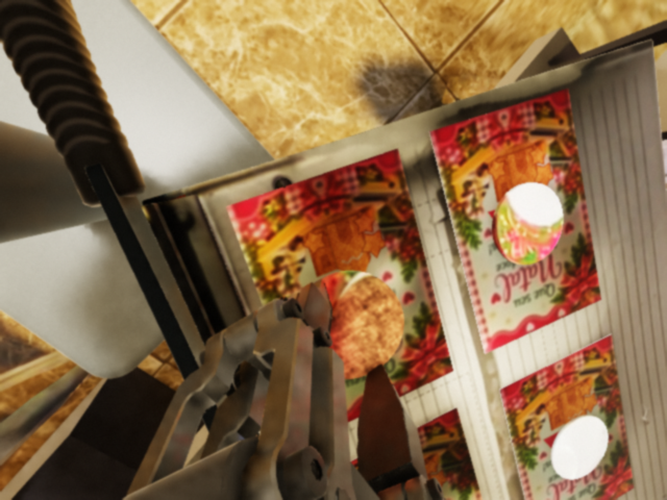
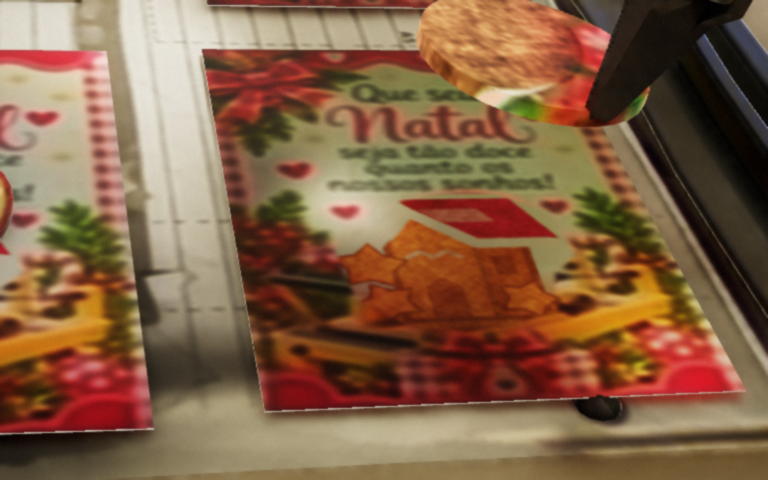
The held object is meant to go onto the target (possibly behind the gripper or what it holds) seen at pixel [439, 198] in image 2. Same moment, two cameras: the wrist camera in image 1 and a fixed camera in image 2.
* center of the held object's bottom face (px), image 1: (347, 324)
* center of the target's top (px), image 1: (353, 299)
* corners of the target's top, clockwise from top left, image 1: (223, 203), (398, 148), (454, 373), (311, 440)
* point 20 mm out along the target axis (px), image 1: (365, 309)
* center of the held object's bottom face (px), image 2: (530, 65)
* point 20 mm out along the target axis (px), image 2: (451, 125)
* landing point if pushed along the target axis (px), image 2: (504, 208)
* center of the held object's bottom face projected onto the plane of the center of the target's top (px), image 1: (328, 301)
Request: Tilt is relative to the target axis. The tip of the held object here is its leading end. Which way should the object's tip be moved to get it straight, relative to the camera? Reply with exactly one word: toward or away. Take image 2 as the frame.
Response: away
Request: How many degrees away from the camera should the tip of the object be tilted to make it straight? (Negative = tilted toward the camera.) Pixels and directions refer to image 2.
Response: 3°
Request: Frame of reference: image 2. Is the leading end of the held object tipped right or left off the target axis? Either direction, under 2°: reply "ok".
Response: left
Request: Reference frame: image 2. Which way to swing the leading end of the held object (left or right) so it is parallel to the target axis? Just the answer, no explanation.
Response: right
